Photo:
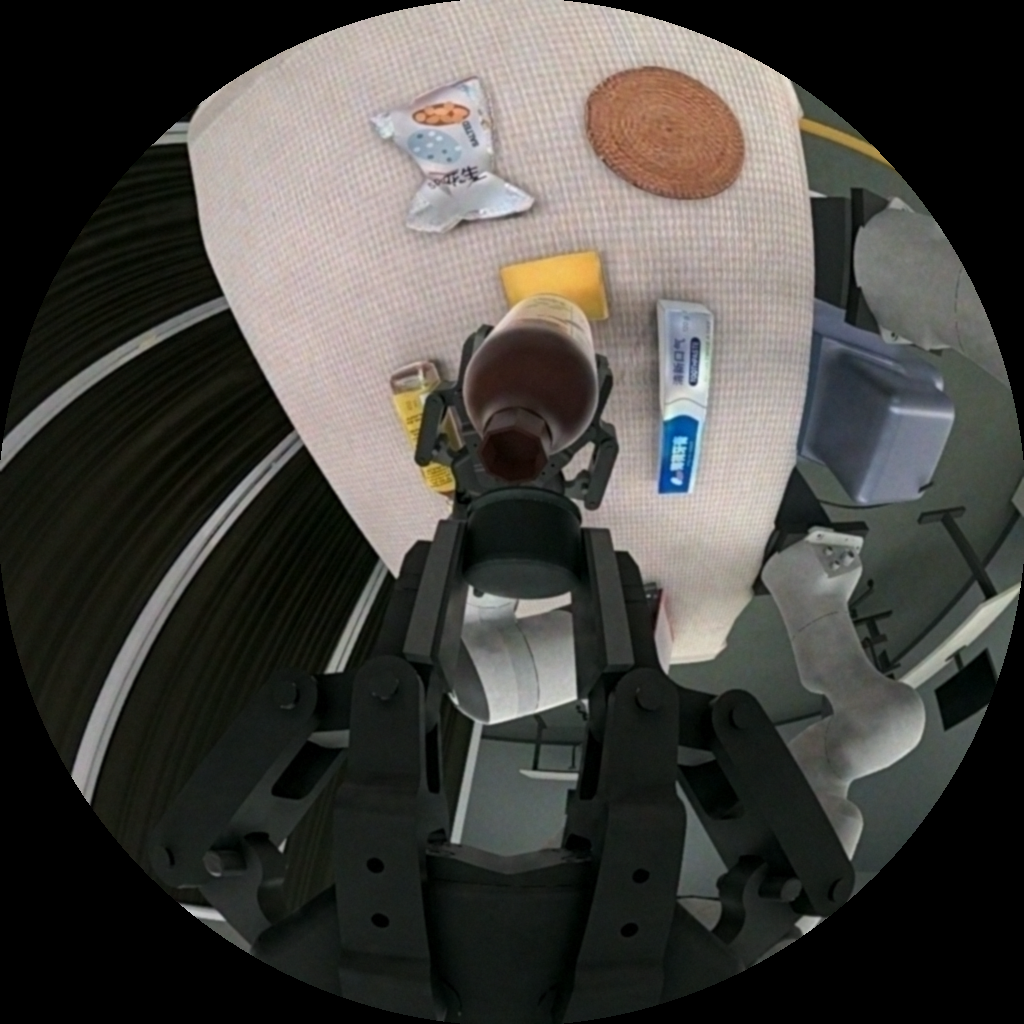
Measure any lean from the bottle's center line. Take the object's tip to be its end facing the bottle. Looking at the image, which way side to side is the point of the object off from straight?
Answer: Left
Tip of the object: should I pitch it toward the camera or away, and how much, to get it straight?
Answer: Away, 15°
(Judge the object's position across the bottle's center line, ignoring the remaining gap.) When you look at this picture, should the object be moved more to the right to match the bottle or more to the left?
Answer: left
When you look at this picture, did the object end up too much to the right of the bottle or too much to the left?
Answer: right
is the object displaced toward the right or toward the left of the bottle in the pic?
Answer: toward the right
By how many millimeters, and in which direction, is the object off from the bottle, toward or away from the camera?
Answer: 2.6 mm toward the camera
